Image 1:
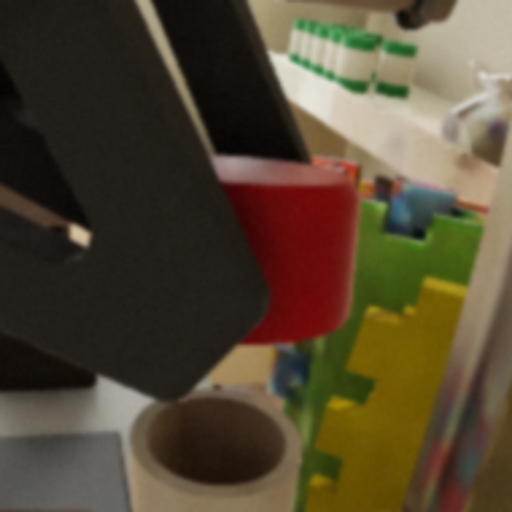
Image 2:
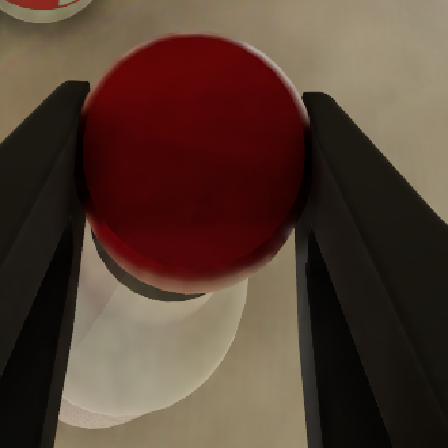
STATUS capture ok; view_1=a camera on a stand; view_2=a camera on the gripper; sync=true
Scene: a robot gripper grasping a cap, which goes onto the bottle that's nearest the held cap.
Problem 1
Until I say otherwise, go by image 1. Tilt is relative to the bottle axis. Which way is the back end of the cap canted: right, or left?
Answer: It's canted left.
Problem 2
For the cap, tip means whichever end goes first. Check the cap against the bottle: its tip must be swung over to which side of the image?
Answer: Left
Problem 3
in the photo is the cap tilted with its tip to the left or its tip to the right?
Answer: right
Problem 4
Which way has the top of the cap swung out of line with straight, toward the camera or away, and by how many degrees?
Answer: Away from the camera, 9°
